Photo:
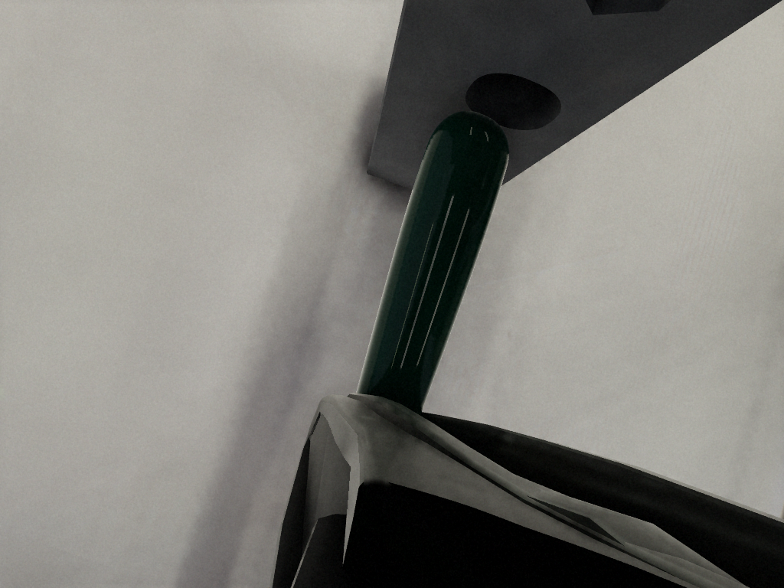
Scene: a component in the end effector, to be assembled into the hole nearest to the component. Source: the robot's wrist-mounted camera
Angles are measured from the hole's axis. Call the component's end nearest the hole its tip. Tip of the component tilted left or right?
Right
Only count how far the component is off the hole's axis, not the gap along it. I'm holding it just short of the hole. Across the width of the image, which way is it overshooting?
To the left.
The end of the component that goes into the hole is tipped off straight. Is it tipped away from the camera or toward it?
toward
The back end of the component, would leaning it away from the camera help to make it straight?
No
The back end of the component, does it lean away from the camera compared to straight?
Yes
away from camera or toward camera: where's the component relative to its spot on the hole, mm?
away from camera, 1 mm
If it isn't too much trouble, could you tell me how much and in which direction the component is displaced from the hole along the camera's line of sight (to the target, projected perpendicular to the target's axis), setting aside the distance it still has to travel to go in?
1 mm away from the camera
